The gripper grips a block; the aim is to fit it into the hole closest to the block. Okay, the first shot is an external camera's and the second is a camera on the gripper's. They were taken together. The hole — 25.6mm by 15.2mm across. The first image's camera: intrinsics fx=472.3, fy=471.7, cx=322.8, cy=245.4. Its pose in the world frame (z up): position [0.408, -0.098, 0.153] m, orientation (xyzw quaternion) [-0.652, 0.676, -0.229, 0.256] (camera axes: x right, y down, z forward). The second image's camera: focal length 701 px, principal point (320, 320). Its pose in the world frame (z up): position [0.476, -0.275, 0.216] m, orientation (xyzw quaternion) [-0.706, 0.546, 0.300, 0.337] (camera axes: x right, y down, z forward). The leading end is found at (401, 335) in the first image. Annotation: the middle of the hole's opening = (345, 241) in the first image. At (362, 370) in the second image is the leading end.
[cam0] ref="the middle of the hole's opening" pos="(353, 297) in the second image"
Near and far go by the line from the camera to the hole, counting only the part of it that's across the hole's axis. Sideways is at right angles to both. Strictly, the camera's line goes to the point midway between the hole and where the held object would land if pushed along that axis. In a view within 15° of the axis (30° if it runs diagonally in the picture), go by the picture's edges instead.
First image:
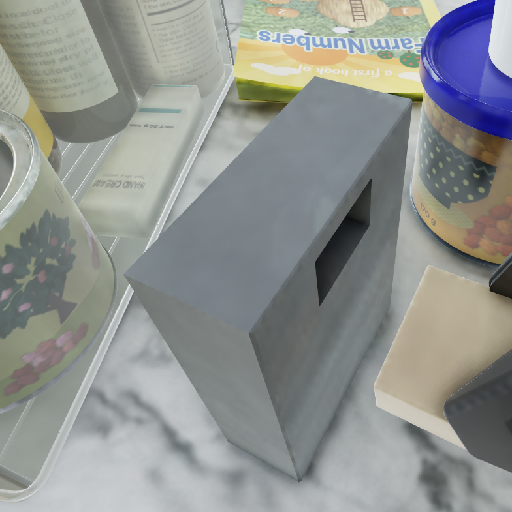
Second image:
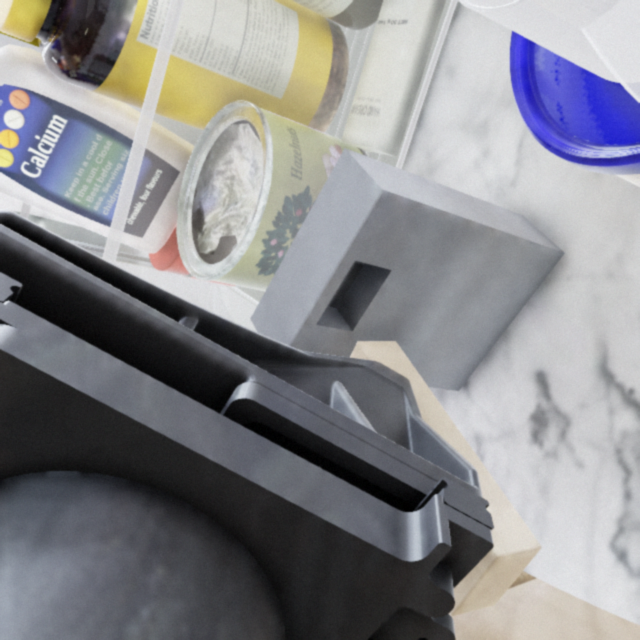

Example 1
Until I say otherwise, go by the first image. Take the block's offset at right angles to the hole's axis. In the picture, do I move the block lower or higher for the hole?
Move it higher in the picture.
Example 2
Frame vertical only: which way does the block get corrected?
Toward the top
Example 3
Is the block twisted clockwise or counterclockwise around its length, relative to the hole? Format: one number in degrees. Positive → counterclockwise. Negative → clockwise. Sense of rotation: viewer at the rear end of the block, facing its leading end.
+10
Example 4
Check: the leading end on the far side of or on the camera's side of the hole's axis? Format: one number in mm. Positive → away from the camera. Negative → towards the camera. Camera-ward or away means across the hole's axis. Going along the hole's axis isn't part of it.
-5.8
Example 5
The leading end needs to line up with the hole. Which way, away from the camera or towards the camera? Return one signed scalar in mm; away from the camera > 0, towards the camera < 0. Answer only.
+5.8
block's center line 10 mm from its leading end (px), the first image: (453, 358)
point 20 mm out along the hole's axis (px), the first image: (436, 274)
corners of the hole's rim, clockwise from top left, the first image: (371, 177), (369, 225), (319, 306), (314, 262)
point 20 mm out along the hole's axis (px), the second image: (381, 337)
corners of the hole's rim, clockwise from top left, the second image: (355, 260), (391, 270), (352, 331), (315, 324)
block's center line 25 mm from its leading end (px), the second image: (399, 429)
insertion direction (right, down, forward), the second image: [-0.39, -0.62, 0.68]
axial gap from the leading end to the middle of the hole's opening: 18.5 mm
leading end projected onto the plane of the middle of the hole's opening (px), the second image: (338, 333)
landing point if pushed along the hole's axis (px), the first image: (314, 299)
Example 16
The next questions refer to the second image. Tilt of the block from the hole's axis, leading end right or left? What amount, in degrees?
0°
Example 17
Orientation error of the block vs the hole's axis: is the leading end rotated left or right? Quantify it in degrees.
0°
